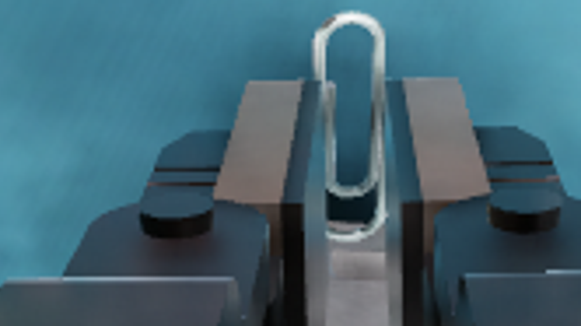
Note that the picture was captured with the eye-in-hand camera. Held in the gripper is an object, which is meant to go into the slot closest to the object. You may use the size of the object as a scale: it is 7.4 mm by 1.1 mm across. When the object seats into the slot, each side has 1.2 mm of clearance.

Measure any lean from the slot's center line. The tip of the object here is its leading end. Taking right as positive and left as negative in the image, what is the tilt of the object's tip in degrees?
13°

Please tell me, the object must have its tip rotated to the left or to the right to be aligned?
To the left.

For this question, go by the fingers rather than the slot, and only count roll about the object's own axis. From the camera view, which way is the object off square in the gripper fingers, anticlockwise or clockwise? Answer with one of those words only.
anticlockwise

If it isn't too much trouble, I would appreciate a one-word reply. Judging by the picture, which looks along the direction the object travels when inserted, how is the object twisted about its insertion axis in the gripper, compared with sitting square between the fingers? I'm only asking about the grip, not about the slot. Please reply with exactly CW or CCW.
CCW

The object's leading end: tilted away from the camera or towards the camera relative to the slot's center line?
Towards

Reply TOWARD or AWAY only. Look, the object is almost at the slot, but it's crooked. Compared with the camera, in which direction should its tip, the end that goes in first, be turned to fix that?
AWAY

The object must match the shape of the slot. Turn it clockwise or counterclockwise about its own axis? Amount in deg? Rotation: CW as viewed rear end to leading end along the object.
0 degrees
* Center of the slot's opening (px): (377, 265)
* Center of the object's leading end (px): (348, 239)
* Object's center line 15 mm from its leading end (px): (352, 125)
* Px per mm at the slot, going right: 9.8
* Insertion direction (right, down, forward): [-0.24, 0.59, 0.77]
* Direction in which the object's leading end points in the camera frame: [-0.04, 0.71, 0.71]
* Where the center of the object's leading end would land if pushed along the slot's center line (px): (342, 257)
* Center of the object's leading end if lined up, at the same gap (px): (385, 248)
